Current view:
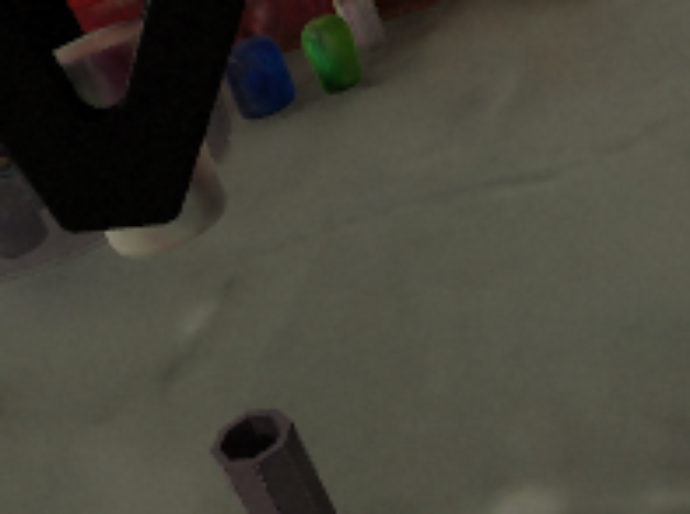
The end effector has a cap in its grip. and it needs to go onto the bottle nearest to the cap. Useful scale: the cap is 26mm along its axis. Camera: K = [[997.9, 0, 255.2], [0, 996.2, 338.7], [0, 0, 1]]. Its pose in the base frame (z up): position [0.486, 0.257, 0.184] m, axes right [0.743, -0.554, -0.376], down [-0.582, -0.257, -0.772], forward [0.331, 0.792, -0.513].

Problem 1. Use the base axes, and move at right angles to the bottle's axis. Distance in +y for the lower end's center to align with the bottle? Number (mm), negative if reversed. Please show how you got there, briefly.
Move right ≈ -3.7 mm, along [0.94, -0.35, 0.00]
Move away from the camera ≈ -7.0 mm, along [0.35, 0.94, 0.00]
y: -3.7 × -0.35 + -7.0 × 0.94 = -5.3 mm
So: -5.3
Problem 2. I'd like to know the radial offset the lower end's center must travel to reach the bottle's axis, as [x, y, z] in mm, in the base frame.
[-5.9, -5.3, 0.0]
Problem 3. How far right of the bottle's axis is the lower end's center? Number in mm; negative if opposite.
3.7
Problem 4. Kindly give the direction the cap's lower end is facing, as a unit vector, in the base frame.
[-0.06, -0.02, -1.00]
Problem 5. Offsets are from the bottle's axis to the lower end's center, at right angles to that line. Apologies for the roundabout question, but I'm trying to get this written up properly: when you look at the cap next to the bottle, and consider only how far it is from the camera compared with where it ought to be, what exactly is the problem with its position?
It's too far from the camera
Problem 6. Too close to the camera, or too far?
Too far.
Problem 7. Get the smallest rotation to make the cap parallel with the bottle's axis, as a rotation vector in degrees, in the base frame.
[1, -3, 0]
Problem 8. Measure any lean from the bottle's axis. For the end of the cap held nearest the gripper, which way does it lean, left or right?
right
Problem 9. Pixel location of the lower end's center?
[172, 227]
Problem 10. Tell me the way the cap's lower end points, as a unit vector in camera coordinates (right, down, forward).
[0.35, 0.81, 0.48]
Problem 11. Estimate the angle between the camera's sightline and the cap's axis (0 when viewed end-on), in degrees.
69
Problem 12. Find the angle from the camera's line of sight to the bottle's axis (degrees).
54
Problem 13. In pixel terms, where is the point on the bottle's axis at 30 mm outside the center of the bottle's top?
[162, 269]
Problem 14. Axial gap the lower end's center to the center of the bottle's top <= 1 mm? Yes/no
no
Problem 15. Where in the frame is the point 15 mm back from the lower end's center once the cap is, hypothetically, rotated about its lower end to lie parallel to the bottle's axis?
[122, 129]
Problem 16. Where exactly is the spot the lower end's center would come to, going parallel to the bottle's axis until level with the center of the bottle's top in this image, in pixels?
[260, 401]
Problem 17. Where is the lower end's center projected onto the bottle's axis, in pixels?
[157, 259]
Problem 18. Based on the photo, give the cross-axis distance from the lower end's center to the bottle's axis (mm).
7.9
